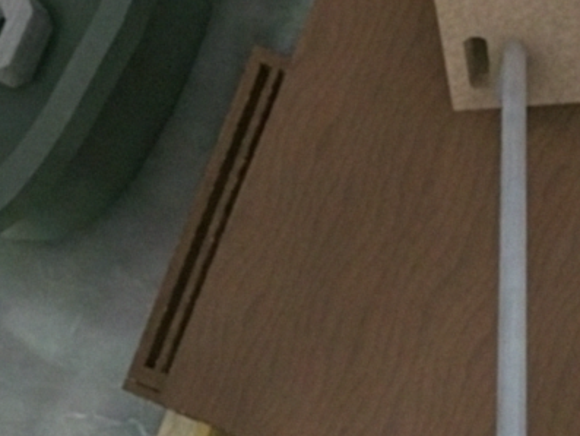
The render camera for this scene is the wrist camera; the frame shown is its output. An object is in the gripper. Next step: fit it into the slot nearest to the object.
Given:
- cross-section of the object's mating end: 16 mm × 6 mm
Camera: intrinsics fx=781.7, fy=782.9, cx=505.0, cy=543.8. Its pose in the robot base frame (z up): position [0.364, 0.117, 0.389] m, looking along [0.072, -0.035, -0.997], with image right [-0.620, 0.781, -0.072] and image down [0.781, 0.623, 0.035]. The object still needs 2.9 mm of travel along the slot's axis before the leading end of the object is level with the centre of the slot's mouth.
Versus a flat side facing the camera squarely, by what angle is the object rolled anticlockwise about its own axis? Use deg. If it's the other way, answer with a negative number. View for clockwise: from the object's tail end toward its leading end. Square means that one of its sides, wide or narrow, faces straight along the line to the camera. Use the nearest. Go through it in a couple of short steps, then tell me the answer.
Across its leading end, its midline runs from (500, 66) to (520, 70)
Square to the camera, that would run from (500, 68) to (520, 68)
So it's rolled about 12° clockwise
Answer: -12
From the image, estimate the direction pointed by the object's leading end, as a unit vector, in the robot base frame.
[-0.69, -0.58, -0.44]
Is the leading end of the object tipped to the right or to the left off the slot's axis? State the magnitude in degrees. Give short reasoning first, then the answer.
Leading end at (510, 68)
50 mm back along its center line: (509, 193)
If it were straight, that would be at (510, 207)
The difference has a component of 1.9 px to the left
At about 3.71 px/mm, that's 1.9 / 3.71 = 0.5 mm
Its tail end leans asin(0.5 / 50) = 1° that way, so its leading end points to the right
Answer: 1 degree right
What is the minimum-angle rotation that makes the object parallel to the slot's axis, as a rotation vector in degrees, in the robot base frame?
[-4, 4, 0]
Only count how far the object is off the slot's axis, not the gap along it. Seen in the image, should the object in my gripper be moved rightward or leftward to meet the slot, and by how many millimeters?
Leftward, 9.7 mm
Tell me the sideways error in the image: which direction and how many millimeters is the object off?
Right, 9.7 mm
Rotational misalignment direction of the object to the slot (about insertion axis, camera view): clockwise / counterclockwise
clockwise
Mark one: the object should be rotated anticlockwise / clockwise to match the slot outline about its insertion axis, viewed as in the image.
anticlockwise
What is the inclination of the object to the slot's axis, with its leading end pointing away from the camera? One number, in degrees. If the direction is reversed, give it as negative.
6
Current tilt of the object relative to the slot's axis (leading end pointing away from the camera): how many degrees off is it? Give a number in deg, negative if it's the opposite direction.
6
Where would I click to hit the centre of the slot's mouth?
(477, 63)
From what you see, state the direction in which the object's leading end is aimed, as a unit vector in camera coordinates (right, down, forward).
[0.01, -0.91, 0.41]
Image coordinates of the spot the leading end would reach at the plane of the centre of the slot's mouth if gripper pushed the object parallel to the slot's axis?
(510, 60)
